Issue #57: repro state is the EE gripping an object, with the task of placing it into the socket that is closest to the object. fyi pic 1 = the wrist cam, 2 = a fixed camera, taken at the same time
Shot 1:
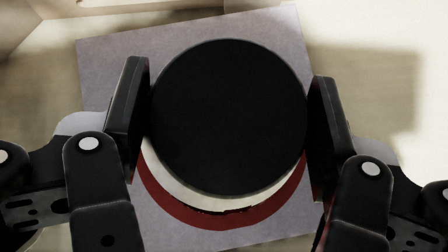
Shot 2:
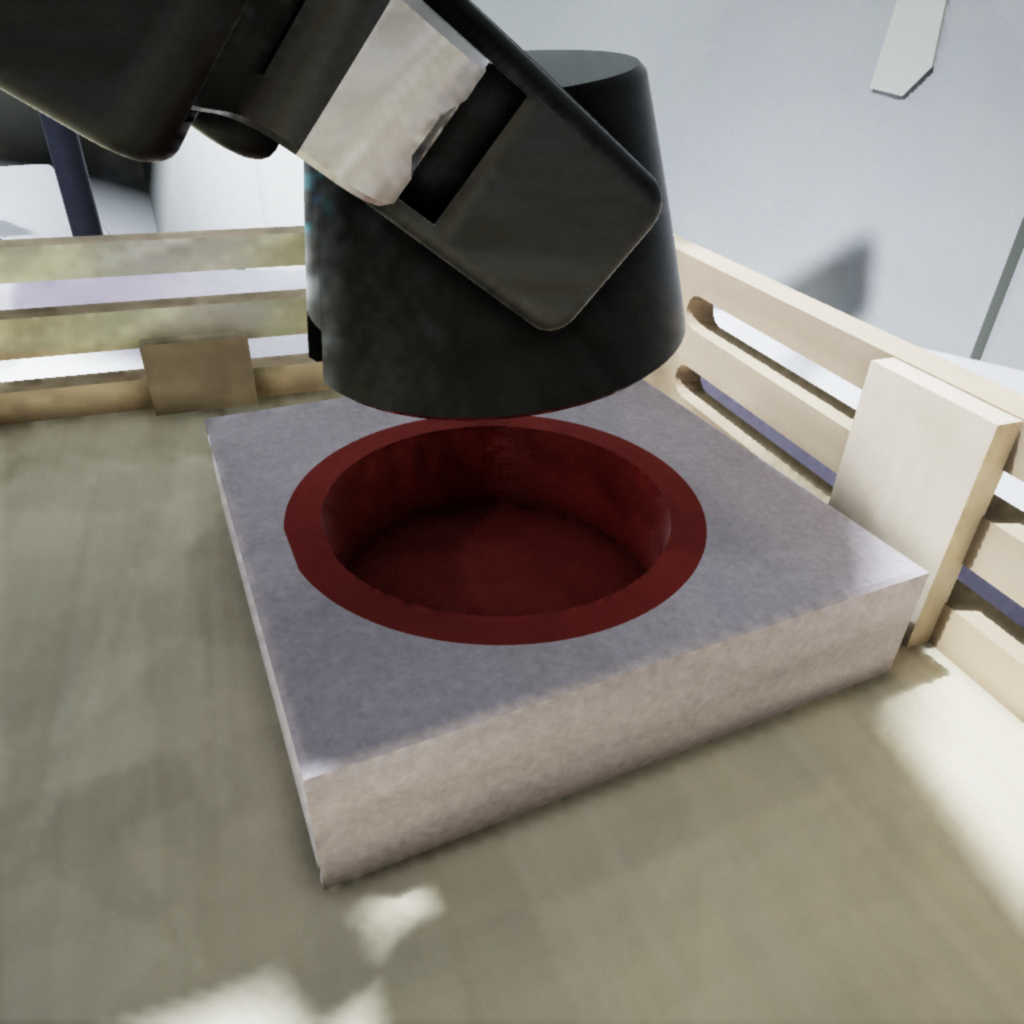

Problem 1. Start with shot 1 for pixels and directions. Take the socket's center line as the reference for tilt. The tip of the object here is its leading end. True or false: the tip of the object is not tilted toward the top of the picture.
False

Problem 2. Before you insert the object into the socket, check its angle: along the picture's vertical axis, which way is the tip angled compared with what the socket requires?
Up

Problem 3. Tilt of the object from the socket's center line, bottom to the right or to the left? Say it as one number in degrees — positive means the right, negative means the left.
-2

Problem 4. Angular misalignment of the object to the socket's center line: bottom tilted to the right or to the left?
Left

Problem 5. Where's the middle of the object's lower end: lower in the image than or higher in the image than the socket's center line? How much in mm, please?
0.7 mm lower

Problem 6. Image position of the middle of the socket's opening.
(221, 141)

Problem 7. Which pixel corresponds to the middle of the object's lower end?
(222, 127)

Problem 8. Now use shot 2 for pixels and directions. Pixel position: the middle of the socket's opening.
(497, 503)

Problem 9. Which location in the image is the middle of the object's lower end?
(496, 330)

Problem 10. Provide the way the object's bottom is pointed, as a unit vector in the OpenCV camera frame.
[0.07, 0.80, 0.60]

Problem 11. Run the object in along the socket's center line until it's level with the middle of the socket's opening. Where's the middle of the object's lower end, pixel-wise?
(493, 503)

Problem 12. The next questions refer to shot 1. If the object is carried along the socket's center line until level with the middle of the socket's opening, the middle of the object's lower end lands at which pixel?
(221, 142)

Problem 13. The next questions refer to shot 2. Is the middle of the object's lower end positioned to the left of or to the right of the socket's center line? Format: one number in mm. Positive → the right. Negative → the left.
-0.7

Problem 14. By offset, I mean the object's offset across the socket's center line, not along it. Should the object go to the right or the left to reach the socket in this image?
The right
